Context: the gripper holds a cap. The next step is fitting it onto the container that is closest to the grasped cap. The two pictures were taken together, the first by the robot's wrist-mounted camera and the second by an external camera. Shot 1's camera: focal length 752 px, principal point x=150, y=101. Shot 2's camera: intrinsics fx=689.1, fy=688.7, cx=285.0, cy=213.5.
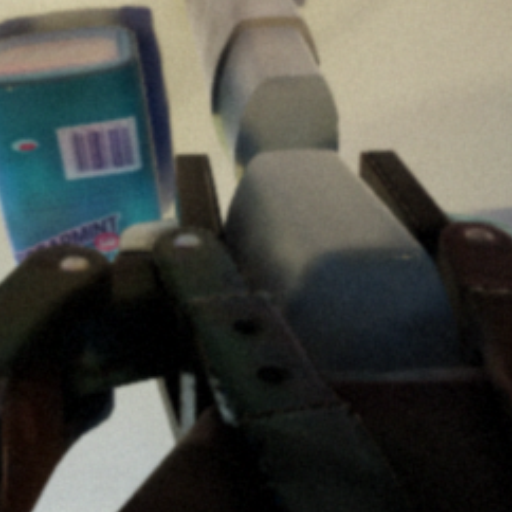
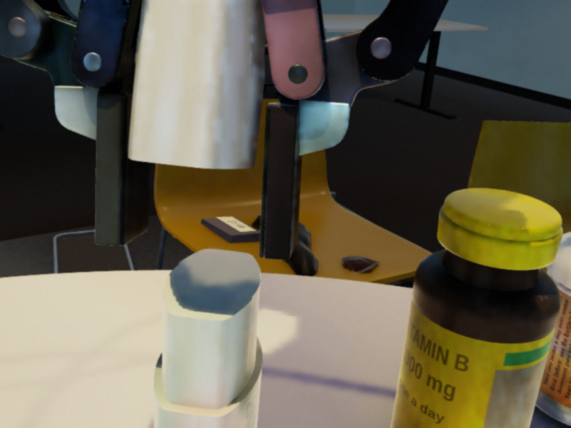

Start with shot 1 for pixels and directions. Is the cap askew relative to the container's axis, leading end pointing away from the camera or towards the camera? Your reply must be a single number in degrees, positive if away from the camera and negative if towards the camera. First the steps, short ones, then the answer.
Leading end at x=292, y=258
30 mm back along its center line: x=336, y=344
If it were straight, that would be at x=331, y=384
The difference has a component of 31.4 px towards the camera
At about 4.17 px/mm, that's 31.4 / 4.17 = 7.5 mm
Its back end leans asin(7.5 / 30) = 14° that way, so its leading end points away from the camera
Answer: 14
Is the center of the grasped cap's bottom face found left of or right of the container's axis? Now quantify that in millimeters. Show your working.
Leading end at x=292, y=258, container at x=286, y=150
Gap along the axis ≈ 33.4 mm
Pushed straight on, it lands at x=262, y=162
Its miss has a component of 26.7 px left
Scale that way ≈ 4.29 px/mm
Offset = 26.7 / 4.29 = 6.2 mm
Answer: 6.2 mm left
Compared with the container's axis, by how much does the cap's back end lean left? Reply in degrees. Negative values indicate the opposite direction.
-6
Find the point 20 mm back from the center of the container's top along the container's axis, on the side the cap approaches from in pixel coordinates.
x=306, y=203
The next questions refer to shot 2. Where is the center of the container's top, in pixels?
x=214, y=279
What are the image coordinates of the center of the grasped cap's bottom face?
x=193, y=161
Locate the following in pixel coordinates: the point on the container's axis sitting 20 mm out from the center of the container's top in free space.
x=216, y=210
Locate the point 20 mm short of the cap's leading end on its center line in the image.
x=201, y=79
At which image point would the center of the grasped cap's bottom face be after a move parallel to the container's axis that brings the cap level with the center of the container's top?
x=191, y=282
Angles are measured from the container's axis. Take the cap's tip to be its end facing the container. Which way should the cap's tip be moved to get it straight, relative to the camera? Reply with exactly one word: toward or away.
away
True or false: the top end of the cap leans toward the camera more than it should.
False
